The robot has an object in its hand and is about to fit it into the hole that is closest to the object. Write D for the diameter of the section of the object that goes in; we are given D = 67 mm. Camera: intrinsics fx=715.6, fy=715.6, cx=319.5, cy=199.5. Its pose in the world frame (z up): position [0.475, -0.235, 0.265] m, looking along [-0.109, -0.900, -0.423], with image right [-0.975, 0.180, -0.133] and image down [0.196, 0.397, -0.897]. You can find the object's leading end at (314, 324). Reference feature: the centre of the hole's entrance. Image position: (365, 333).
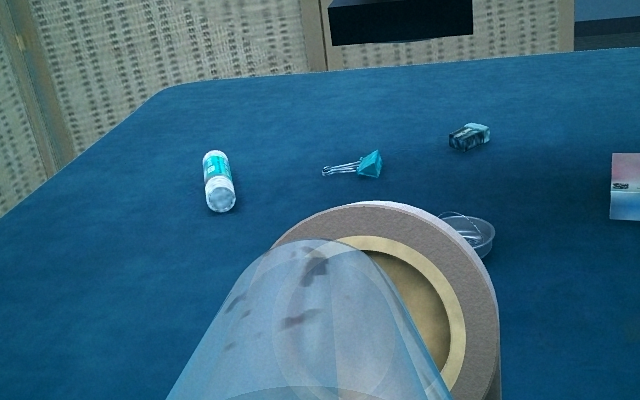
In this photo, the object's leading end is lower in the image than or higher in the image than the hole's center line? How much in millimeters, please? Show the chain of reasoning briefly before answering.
Leading end at (314, 324), hole at (365, 333)
Gap along the axis ≈ 33.1 mm
Pushed straight in, it lands at (333, 308)
Its miss has a component of 23.9 px up in the image
Scale that way ≈ 2.38 px/mm
Offset = 23.9 / 2.38 = 10.0 mm
Final answer: Higher, 10.0 mm
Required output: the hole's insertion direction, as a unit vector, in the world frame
[-0.35, -0.85, -0.40]
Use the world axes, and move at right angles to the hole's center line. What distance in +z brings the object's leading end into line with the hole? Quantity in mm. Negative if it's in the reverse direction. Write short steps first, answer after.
Move right ≈ 13.4 mm, along [-0.92, 0.40, -0.04]
Move down in the image ≈ 10.0 mm, along [0.19, 0.36, -0.91]
z: 13.4 × -0.04 + 10.0 × -0.91 = -9.6 mm
Final answer: -9.6
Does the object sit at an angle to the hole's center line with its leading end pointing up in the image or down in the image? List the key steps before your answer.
Leading end at (314, 324)
50 mm back along its center line: (313, 367)
If it were straight, that would be at (273, 359)
The difference has a component of 6.7 px down in the image
At about 3.23 px/mm, that's 6.7 / 3.23 = 2.1 mm
Its tail end leans asin(2.1 / 50) = 2° that way, so its leading end points up in the image
Final answer: Up
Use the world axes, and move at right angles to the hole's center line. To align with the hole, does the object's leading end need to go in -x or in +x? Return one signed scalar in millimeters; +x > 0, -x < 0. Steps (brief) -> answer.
Move right ≈ 13.4 mm, along [-0.92, 0.40, -0.04]
Move down in the image ≈ 10.0 mm, along [0.19, 0.36, -0.91]
x: 13.4 × -0.92 + 10.0 × 0.19 = -10.4 mm
Final answer: -10.4
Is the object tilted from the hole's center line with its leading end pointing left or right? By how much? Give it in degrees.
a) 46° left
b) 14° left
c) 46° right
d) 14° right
b
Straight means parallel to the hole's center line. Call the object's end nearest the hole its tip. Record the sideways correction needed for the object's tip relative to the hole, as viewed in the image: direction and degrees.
Right, 14°
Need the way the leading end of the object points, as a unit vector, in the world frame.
[-0.12, -0.93, -0.35]
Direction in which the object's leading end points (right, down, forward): [0.00, -0.08, 1.00]
